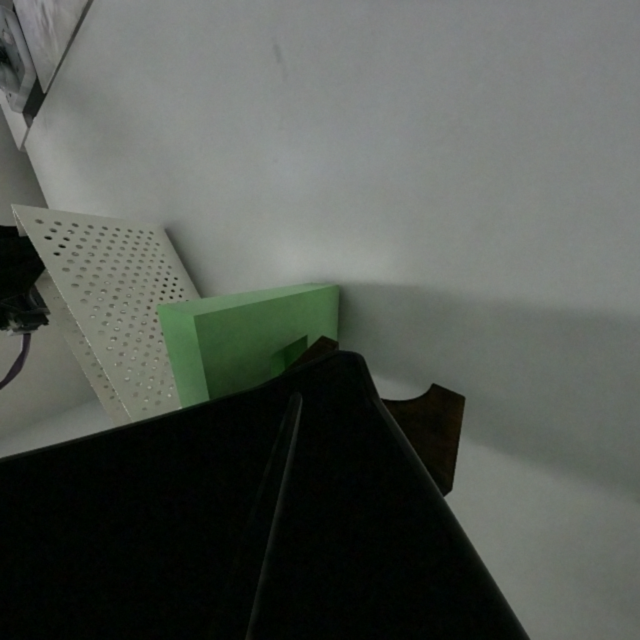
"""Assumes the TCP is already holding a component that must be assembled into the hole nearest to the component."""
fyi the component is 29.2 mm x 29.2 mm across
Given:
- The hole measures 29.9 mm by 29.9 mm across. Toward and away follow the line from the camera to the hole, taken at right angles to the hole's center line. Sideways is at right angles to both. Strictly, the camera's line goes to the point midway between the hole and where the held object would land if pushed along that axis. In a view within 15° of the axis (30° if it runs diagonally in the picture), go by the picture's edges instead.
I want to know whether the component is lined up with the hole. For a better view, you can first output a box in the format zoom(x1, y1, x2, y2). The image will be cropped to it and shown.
zoom(180, 240, 500, 560)
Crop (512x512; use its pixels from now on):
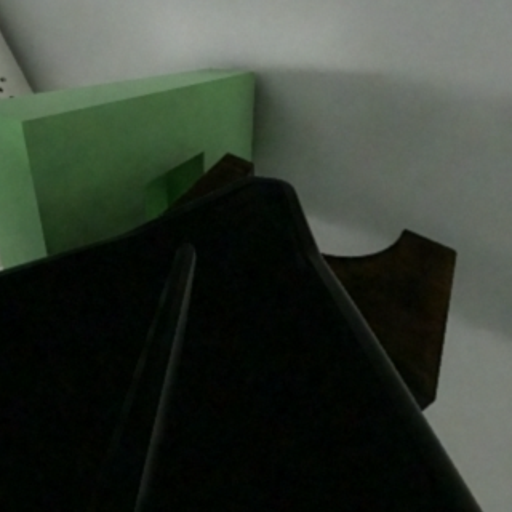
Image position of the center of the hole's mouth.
(179, 206)
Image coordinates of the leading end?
(202, 213)
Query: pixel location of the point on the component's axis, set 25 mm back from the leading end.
(274, 256)
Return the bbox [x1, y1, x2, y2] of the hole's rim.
[144, 150, 204, 271]
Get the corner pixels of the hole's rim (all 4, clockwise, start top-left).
(144, 184), (204, 150), (204, 222), (150, 271)
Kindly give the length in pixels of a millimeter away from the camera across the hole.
1.6
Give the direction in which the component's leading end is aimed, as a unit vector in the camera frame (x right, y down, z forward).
[-0.80, -0.30, 0.52]
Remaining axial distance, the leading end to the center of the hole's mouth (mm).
11.2 mm
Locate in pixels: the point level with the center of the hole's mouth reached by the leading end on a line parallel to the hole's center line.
(174, 203)
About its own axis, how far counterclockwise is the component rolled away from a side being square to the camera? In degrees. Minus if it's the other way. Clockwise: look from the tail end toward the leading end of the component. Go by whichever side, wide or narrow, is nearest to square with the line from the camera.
-28
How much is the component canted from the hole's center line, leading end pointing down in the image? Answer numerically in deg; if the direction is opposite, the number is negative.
-9
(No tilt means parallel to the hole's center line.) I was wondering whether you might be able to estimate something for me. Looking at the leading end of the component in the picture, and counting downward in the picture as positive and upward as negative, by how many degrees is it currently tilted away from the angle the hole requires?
-9°
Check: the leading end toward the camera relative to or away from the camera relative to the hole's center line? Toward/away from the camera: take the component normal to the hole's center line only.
toward
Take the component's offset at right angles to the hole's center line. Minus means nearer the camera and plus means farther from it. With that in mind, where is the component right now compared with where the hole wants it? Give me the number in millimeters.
-3.7 mm
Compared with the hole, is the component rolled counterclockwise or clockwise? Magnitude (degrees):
counterclockwise, 18°
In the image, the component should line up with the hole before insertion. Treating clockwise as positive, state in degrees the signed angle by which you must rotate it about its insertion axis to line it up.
+18°
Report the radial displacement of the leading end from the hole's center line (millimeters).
3.7 mm
